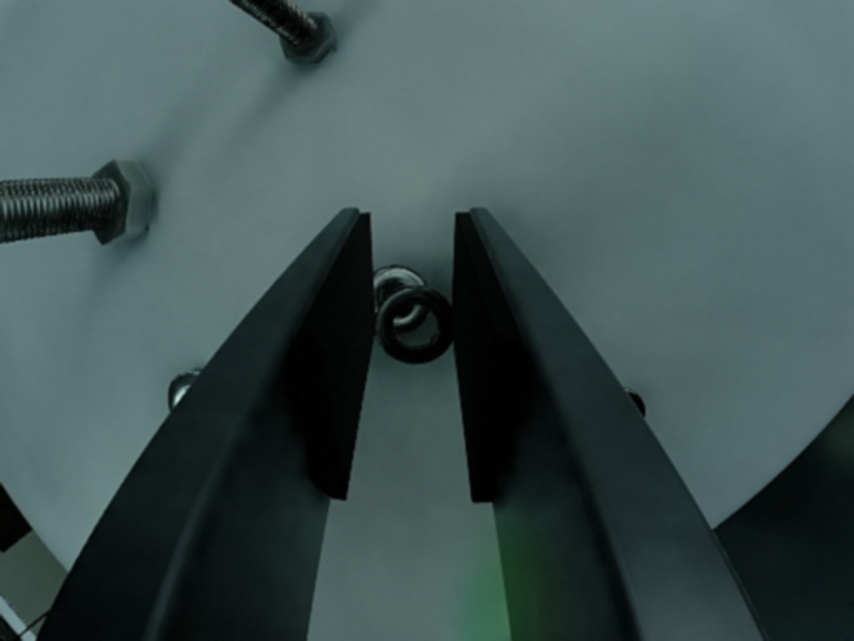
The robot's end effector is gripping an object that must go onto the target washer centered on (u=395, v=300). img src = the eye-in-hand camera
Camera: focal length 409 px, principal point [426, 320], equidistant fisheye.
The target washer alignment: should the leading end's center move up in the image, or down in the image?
Up

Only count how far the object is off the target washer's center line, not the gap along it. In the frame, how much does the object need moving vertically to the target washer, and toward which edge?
2.6 mm, toward the top edge

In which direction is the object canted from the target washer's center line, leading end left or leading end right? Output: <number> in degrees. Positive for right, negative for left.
-10.1

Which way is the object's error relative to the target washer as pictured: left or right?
Right

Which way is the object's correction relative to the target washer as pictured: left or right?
Left

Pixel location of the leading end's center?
[415, 324]

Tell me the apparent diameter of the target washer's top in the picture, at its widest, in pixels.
70 px

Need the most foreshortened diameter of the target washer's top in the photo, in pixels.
66 px

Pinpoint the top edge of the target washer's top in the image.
[394, 265]

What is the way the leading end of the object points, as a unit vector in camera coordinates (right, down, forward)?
[-0.01, -0.25, 0.97]

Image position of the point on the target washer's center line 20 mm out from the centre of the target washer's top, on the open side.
[374, 317]

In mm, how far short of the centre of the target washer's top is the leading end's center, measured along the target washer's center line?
14.5 mm

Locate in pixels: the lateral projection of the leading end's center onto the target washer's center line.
[381, 312]

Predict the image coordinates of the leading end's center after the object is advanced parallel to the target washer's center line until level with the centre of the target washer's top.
[425, 310]
